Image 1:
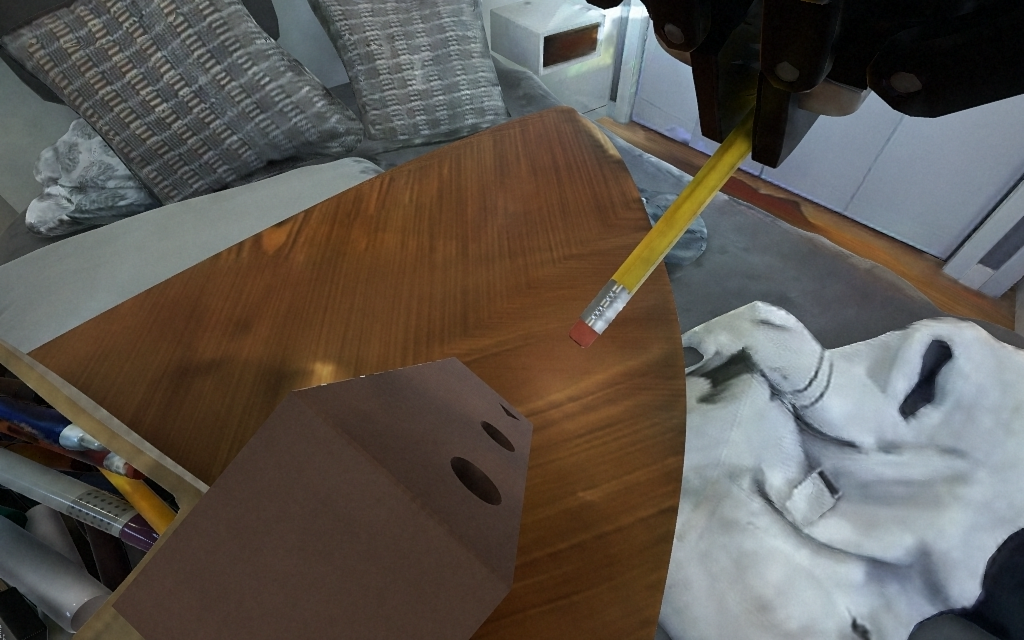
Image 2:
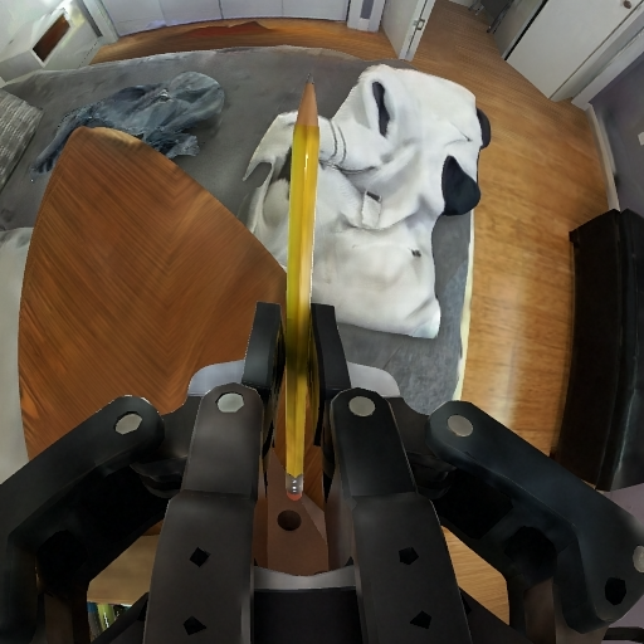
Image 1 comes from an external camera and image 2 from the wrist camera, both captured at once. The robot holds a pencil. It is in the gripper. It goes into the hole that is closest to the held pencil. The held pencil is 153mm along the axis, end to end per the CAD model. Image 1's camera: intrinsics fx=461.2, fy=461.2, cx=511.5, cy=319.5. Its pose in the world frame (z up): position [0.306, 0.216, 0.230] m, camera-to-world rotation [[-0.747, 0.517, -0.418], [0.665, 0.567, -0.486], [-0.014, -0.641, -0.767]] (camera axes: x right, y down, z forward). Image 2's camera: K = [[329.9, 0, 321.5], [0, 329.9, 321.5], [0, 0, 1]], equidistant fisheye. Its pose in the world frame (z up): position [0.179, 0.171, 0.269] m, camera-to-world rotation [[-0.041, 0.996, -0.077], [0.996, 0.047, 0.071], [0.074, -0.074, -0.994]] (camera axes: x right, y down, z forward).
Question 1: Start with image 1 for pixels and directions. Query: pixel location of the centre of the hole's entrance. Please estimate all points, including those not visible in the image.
[497, 435]

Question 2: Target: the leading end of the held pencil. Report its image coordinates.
[575, 342]

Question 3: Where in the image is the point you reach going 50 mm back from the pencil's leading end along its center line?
[697, 195]

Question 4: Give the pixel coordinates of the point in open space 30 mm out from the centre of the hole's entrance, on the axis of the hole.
[566, 353]

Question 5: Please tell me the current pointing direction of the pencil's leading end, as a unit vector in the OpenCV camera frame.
[-0.63, 0.77, 0.02]

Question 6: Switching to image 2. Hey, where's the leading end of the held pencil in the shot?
[294, 494]

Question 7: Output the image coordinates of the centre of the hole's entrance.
[289, 520]

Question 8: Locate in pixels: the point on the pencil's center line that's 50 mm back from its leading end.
[296, 413]

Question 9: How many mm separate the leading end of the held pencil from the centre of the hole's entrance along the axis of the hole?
34 mm

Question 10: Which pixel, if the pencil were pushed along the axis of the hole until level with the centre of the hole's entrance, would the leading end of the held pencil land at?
[293, 529]

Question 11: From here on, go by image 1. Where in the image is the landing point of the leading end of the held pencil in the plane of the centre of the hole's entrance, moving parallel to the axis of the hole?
[493, 439]

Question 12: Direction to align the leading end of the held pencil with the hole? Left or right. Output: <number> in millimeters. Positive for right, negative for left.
0

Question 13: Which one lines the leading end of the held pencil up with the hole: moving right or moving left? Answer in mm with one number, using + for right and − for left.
0

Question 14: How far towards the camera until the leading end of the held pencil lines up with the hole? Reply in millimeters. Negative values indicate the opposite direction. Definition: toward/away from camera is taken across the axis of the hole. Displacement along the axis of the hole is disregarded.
-6

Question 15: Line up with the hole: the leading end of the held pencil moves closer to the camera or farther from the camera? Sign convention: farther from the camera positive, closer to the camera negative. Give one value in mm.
6

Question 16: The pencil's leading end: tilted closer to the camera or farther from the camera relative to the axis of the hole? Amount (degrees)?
0°

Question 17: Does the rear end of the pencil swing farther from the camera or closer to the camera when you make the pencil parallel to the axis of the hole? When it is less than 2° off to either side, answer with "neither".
neither

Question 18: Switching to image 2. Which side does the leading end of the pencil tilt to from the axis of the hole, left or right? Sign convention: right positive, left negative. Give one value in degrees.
0
